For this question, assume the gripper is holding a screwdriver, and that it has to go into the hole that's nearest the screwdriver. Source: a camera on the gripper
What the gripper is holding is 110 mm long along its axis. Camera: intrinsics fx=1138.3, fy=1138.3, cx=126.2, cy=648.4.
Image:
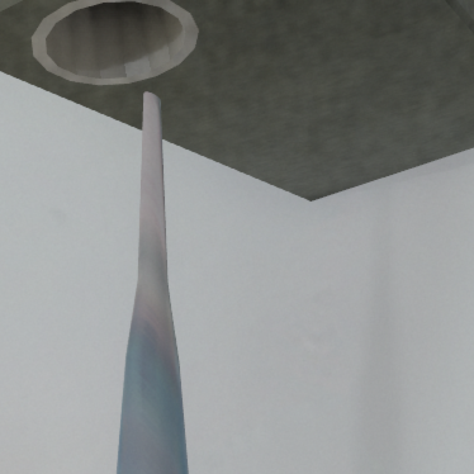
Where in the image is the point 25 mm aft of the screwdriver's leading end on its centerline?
x=152, y=403
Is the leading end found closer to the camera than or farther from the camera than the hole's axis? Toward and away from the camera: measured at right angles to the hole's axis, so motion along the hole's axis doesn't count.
Farther
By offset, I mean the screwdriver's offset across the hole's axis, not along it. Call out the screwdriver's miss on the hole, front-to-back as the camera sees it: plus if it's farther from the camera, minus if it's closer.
+1.6 mm
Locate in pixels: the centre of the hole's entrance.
x=116, y=42
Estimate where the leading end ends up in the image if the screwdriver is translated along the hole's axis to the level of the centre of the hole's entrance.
x=143, y=45
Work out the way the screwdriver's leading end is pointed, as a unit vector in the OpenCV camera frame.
[0.00, -0.99, -0.11]
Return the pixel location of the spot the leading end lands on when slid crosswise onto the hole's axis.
x=125, y=96
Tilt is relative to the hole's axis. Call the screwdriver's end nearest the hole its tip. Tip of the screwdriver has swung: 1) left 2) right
2
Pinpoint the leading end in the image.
x=152, y=97
